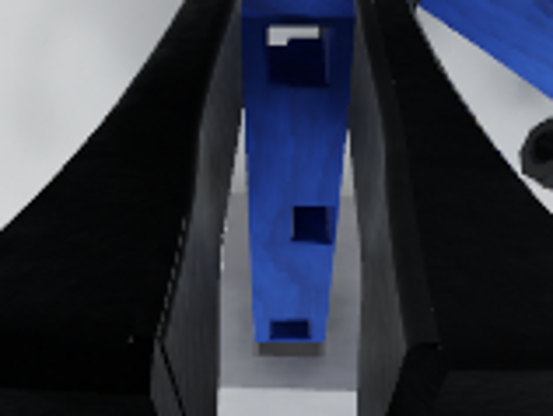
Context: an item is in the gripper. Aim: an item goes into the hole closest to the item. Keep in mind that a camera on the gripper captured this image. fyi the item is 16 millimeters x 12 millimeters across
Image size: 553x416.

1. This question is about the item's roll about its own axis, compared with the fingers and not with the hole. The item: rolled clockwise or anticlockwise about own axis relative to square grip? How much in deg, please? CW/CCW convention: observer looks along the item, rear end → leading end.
Anticlockwise, 2°
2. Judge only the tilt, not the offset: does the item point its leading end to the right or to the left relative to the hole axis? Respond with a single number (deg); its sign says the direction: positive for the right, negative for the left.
0
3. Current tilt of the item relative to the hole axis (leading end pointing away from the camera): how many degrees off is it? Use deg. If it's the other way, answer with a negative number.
-5
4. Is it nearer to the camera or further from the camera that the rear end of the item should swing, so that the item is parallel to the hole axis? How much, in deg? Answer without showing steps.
Nearer, 5°
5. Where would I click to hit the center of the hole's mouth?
(288, 331)
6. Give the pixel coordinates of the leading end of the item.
(289, 320)
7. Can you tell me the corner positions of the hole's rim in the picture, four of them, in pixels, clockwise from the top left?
(254, 305), (325, 308), (324, 357), (251, 355)
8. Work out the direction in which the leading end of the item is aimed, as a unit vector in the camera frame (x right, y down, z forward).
[-0.04, 0.53, 0.85]
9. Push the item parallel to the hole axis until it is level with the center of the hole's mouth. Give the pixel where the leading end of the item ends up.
(289, 333)
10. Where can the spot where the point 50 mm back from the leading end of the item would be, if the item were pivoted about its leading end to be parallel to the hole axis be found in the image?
(290, 197)
